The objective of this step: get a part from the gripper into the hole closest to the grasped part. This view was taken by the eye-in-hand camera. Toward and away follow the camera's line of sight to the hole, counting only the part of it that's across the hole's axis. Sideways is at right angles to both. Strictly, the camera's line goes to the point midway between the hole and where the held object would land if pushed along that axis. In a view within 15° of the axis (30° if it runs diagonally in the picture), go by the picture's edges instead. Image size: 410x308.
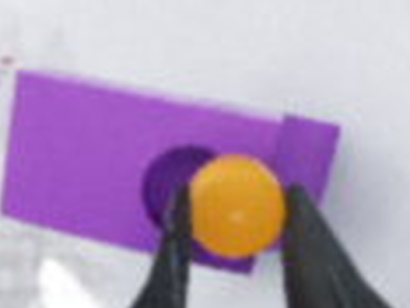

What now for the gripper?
Tilt the part's back end 10 deg left, pivoting on its leading end. Shift the part 9.3 mm left and 5.2 mm to the far side. Then guide it straight in.

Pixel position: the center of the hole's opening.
(190,194)

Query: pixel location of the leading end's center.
(233,199)

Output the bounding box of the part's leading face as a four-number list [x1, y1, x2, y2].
[187, 154, 279, 241]

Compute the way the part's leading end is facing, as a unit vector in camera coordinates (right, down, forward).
[0.01, -0.12, 0.99]

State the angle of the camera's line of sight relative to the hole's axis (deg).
17 deg

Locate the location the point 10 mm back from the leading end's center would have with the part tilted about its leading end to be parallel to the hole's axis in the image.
(229,210)

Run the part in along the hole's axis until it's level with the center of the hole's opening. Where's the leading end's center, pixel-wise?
(235,194)

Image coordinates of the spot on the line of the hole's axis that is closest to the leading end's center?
(187,198)
